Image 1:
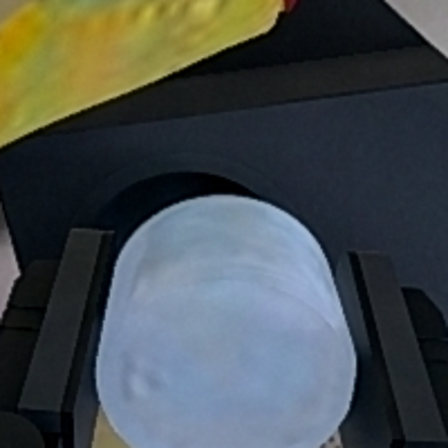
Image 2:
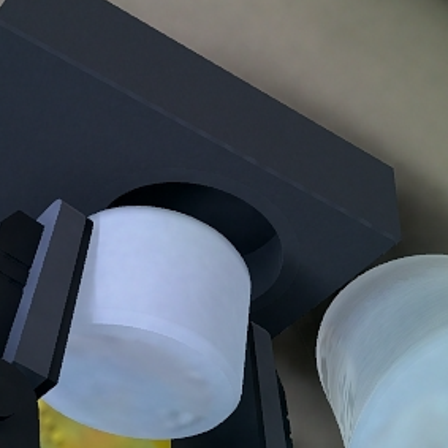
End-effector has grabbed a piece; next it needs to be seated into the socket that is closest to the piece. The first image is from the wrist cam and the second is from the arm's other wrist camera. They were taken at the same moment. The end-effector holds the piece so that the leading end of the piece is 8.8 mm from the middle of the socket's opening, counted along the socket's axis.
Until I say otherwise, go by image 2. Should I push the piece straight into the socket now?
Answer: Not yet. Shift the piece 5.6 mm to the right and 2.1 mm away from the viewer. Then push it straight in.
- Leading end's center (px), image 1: (220, 291)
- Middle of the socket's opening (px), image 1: (186, 268)
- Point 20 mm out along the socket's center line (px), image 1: (185, 333)
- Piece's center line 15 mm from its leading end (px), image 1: (224, 344)
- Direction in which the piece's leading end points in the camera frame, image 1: [0.01, -0.40, 0.92]
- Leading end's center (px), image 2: (153, 273)
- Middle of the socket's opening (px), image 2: (187, 253)
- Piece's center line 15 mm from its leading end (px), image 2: (138, 338)
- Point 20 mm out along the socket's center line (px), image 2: (171, 333)
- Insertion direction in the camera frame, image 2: [0.14, -0.70, 0.70]
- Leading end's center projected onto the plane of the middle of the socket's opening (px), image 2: (161, 240)
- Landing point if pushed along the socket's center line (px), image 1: (219, 264)
